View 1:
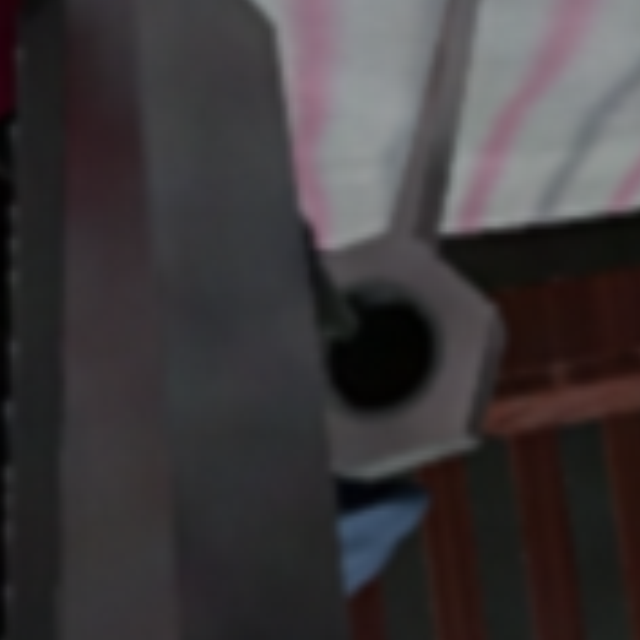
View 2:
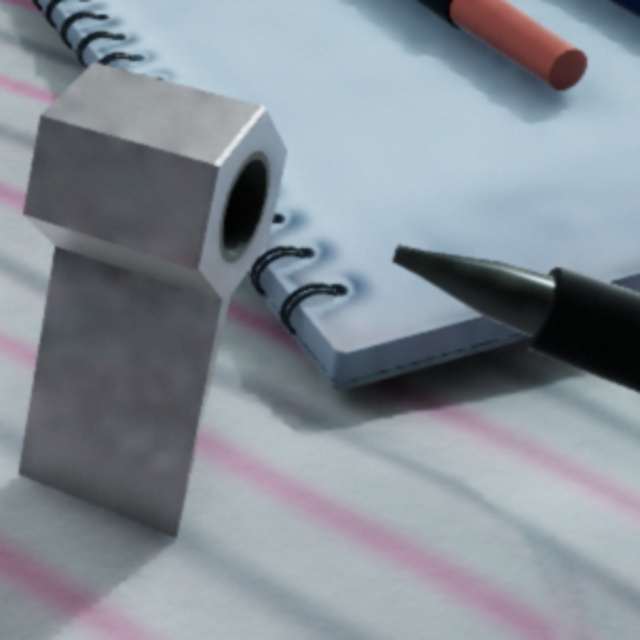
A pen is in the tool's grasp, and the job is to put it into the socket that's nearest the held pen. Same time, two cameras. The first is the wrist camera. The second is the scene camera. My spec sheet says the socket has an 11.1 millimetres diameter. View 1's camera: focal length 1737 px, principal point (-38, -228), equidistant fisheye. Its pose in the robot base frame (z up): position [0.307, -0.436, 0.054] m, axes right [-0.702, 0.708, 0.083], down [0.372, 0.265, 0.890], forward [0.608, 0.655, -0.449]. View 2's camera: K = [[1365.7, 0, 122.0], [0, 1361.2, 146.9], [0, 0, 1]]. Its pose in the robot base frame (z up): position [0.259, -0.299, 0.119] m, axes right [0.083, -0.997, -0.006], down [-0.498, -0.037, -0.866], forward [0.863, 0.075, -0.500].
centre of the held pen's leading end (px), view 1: (346, 327)
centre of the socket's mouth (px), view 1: (372, 349)
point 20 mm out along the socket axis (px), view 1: (342, 327)
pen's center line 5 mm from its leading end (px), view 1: (321, 308)
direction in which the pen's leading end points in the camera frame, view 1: [0.56, 0.54, 0.63]
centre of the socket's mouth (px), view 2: (245, 207)
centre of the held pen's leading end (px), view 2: (395, 253)
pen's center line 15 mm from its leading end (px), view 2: (532, 303)
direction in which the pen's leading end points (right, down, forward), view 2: [-0.93, -0.34, 0.12]
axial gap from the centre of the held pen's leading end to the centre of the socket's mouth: 18 mm
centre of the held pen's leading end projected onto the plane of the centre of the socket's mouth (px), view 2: (245, 209)
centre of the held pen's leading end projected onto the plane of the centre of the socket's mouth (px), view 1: (371, 346)
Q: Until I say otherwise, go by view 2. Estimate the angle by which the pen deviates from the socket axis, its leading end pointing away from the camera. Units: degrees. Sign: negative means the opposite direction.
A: -19
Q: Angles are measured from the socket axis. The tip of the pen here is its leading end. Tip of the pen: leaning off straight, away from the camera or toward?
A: Toward
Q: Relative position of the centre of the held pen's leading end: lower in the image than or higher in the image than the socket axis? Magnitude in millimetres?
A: 0 mm
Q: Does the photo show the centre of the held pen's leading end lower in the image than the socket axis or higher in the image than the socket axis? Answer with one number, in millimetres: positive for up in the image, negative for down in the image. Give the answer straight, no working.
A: 0
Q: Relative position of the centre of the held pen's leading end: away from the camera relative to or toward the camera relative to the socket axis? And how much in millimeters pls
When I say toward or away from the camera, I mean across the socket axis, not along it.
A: 0 mm
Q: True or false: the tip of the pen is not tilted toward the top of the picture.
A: False
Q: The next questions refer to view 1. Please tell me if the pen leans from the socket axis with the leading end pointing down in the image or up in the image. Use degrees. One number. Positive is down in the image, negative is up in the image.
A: 13
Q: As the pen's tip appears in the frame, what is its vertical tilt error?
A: Tip tilted down
